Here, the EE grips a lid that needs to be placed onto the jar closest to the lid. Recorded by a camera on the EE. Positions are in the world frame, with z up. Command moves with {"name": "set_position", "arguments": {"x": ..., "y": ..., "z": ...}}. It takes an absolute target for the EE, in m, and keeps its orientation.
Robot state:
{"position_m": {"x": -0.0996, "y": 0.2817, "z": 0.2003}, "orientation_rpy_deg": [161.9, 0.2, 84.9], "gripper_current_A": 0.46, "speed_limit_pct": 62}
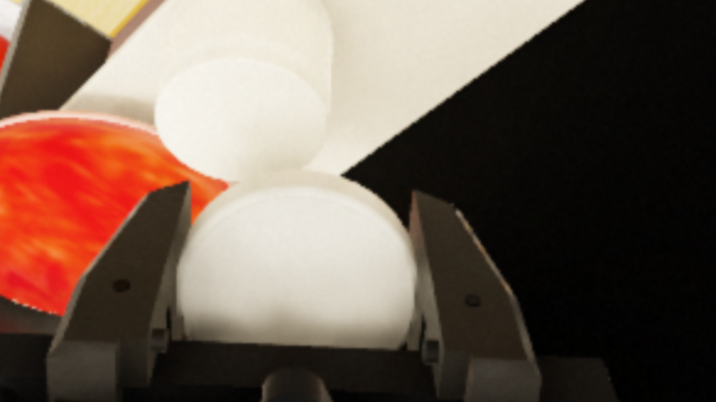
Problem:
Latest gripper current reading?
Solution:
0.46 A
